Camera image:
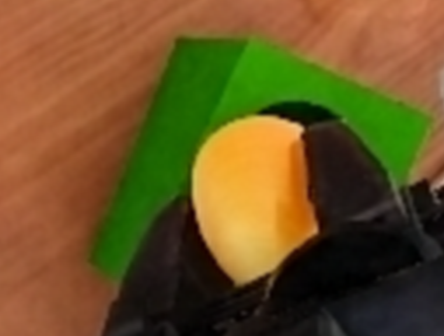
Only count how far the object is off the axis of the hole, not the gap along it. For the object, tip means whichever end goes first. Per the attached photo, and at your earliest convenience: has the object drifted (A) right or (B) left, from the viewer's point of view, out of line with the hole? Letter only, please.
B
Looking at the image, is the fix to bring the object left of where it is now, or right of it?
The fix is to bring it right.
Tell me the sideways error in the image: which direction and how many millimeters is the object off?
Left, 9.3 mm
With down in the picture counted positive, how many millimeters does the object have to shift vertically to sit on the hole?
-1.8 mm
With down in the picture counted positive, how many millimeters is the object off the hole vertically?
1.8 mm
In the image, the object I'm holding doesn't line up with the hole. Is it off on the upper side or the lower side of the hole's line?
lower
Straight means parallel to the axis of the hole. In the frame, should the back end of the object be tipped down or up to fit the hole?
up
